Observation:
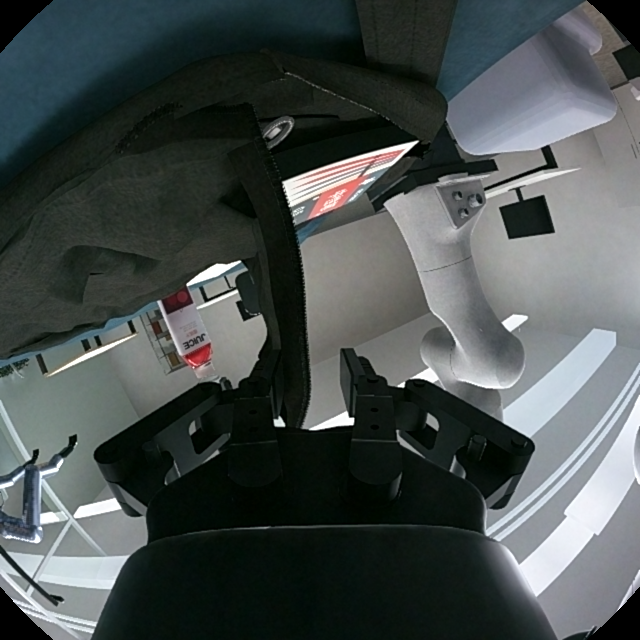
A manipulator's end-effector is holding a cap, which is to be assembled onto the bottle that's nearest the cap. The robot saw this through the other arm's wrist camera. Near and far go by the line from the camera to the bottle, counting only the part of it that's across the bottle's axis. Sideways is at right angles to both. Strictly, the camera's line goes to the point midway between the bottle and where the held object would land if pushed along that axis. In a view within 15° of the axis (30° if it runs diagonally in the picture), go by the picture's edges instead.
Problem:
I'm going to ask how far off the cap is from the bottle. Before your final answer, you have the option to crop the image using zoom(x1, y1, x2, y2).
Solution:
zoom(150, 340, 250, 440)
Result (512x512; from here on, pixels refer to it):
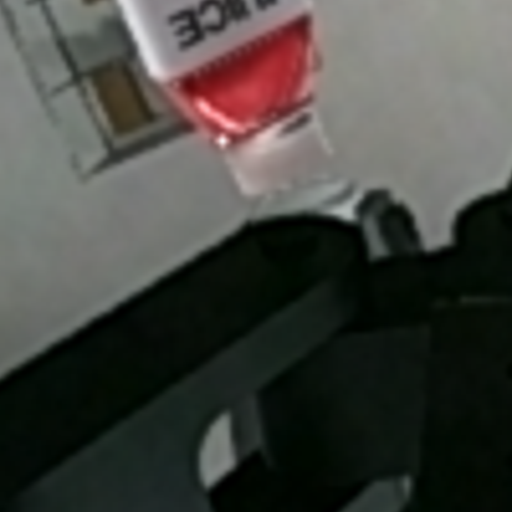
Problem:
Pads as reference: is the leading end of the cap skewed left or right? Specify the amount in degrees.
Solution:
Can't tell exactly from this view: probably between 24.0 degrees left and 59.0 degrees right. I'd look again from closer, or from another side.
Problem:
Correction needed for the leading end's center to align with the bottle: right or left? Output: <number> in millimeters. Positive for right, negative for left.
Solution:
-0.6
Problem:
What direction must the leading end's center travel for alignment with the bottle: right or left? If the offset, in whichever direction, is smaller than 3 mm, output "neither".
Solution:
neither
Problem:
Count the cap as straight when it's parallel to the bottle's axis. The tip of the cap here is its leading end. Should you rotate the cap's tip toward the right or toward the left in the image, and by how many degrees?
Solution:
Toward the left, 6.2°
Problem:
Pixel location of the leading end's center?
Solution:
(301, 195)
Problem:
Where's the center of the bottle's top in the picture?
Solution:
(287, 173)
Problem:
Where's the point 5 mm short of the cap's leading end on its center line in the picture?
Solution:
(305, 208)
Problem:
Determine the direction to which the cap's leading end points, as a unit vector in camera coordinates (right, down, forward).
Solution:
[-0.24, -0.95, -0.17]
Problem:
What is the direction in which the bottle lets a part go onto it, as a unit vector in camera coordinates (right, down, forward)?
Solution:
[-0.36, -0.92, -0.17]
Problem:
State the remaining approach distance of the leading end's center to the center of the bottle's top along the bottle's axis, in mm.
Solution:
9.7 mm
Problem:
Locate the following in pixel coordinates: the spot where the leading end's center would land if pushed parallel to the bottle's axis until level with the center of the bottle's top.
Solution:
(288, 171)
